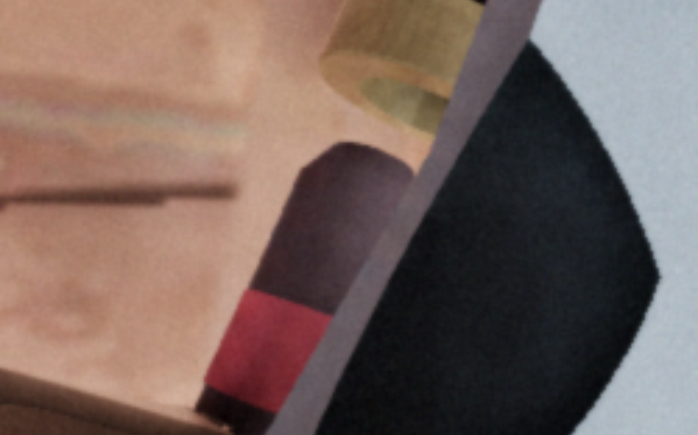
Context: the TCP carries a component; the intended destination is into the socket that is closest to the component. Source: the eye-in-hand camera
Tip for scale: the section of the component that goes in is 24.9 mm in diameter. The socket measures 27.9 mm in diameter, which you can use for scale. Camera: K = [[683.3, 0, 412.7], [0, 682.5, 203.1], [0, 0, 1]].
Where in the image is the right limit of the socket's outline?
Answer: (493, 141)

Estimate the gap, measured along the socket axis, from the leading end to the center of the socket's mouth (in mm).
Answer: 12.7

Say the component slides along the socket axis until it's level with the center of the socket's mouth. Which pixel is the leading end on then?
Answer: (399, 99)

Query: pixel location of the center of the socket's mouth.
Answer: (425, 112)

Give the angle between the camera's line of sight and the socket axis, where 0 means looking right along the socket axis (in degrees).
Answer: 75

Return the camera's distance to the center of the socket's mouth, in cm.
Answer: 13.3 cm

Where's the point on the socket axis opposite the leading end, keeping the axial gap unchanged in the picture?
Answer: (400, 173)

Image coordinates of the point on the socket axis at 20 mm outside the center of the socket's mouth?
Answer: (386, 208)

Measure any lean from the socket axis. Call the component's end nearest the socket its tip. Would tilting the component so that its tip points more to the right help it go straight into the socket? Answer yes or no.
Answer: yes

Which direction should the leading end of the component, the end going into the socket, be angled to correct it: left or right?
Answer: right

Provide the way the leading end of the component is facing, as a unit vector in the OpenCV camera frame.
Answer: [0.32, -0.92, 0.23]

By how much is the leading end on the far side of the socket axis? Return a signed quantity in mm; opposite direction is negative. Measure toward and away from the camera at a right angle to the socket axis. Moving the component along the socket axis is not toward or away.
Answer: -1.9

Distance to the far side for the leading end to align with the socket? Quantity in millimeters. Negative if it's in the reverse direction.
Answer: 1.9

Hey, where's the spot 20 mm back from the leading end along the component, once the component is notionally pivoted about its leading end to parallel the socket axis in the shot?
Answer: (332, 259)

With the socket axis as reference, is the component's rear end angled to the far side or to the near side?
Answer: near side

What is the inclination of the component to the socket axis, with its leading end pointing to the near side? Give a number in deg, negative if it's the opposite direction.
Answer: -5

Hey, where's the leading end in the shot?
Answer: (374, 160)

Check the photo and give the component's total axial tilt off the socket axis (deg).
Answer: 6

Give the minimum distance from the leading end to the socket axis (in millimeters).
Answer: 5.8
